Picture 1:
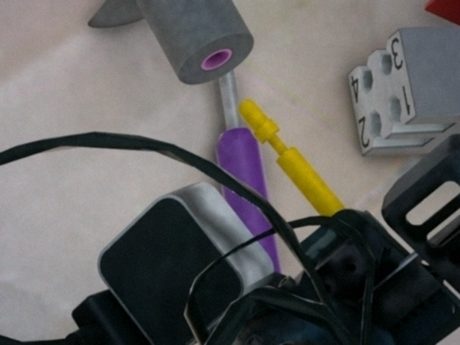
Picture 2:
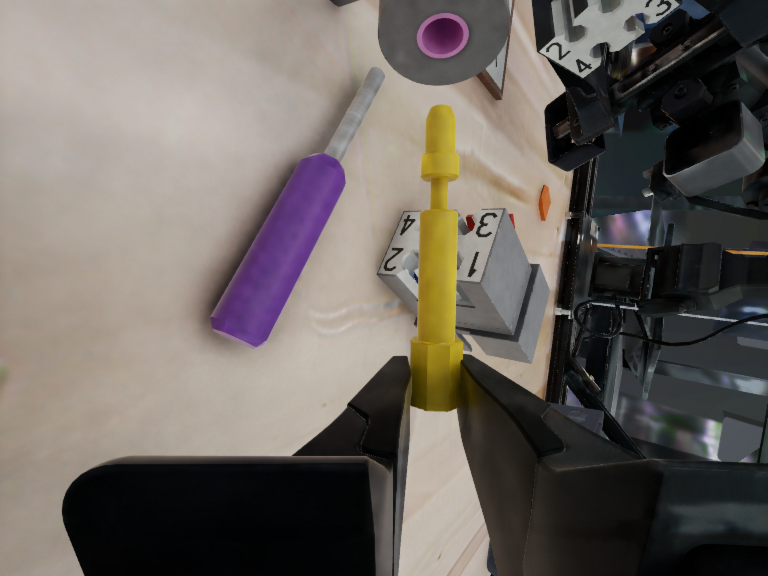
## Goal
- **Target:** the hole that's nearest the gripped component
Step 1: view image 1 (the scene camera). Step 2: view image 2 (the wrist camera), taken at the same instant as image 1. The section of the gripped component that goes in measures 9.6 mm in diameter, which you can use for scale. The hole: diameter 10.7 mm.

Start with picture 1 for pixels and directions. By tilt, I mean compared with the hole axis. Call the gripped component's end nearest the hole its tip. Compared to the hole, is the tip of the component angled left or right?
Left.

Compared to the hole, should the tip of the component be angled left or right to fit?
Right.

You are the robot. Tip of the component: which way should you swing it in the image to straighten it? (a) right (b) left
a

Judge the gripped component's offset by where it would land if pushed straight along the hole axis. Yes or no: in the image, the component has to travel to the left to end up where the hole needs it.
Yes

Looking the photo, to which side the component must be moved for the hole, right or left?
Left

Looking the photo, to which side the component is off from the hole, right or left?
Right

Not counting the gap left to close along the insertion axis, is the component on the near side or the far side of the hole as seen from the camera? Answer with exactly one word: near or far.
far

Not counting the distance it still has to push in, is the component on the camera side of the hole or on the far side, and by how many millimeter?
On the far side, 1.6 mm.

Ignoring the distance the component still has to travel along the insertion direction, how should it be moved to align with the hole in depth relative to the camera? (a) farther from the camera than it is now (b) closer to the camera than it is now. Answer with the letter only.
b

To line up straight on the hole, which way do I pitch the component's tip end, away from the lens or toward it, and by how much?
Away from the lens, 17°
